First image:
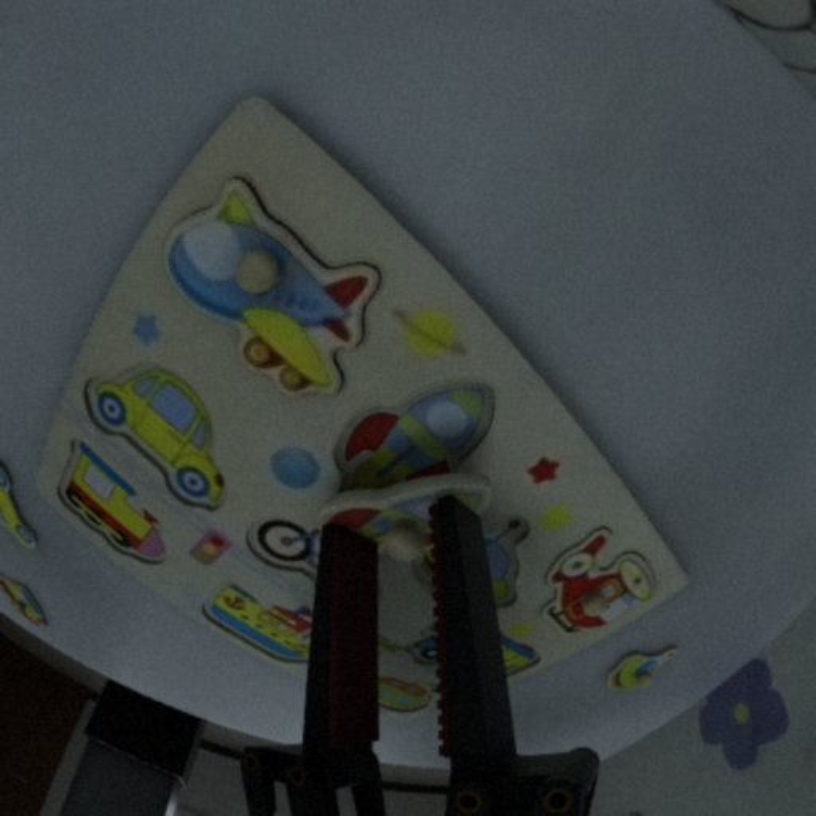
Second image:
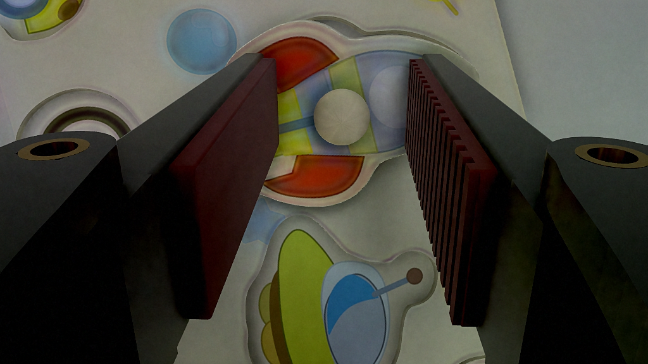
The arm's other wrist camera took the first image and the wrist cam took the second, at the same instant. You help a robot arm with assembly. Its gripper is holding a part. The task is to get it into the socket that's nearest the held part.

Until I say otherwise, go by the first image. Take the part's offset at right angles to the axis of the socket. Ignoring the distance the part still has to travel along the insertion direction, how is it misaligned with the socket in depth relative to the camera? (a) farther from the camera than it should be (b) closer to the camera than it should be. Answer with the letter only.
a
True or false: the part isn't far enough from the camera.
False
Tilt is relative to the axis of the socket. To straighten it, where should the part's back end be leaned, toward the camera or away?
It should be leaned toward the camera.
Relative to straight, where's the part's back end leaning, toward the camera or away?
It's leaning away from the camera.
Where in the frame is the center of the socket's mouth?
(411, 452)
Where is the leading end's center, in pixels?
(398, 514)
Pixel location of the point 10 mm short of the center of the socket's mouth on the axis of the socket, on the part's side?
(411, 468)
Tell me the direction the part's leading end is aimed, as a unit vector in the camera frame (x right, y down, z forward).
[0.00, -0.78, 0.63]
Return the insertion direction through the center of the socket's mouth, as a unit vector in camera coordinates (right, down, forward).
[0.02, -0.44, 0.90]
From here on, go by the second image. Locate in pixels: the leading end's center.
(330, 111)
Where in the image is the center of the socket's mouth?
(350, 94)
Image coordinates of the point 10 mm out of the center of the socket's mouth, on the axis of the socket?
(357, 87)
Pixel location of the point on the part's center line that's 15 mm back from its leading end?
(328, 126)
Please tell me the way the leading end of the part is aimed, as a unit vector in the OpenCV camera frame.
[0.05, -0.35, 0.94]
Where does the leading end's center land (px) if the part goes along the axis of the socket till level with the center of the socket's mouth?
(319, 122)
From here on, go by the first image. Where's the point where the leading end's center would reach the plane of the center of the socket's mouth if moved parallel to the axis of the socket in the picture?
(400, 479)
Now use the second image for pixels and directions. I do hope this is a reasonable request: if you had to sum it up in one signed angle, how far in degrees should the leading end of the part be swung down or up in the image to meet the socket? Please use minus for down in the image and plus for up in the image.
-22°
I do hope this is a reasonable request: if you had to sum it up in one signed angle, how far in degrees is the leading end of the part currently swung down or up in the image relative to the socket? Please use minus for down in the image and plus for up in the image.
+22°
